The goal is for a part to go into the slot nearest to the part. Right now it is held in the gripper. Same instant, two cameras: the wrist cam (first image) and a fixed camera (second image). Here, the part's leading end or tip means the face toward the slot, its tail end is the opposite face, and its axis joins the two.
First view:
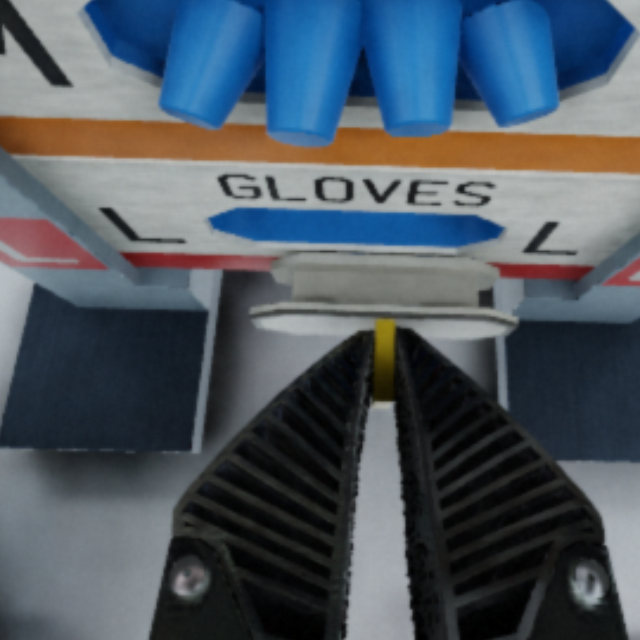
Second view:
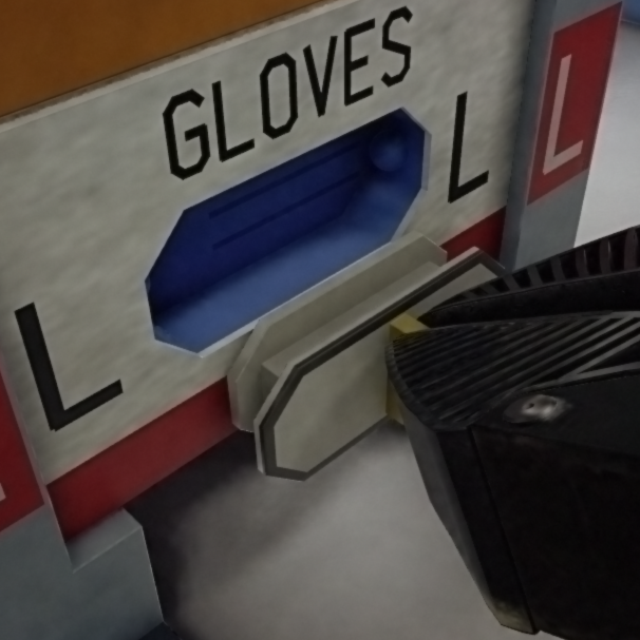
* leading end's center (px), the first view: [384, 269]
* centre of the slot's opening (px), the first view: [356, 232]
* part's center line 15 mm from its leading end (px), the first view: [383, 337]
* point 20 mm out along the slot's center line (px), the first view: [352, 336]
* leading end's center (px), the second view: [340, 329]
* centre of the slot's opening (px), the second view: [303, 230]
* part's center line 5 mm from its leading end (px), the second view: [361, 342]
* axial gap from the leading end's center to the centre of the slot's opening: 1 mm
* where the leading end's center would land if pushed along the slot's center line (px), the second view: [335, 326]
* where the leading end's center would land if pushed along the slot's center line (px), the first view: [384, 263]
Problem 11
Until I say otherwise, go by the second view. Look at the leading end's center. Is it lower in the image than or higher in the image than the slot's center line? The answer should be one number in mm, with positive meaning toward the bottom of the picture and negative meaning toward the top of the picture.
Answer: 11
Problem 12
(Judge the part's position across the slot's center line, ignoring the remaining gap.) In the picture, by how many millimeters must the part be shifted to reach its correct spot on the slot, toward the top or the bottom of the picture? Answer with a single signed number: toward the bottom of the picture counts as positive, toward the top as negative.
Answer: -11 mm
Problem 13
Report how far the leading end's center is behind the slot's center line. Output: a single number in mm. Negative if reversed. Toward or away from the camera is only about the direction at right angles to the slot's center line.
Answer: 21
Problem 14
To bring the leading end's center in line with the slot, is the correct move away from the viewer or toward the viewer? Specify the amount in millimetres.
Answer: 21 mm toward
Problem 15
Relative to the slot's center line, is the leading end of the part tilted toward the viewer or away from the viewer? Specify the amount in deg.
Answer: 0.3 degrees away
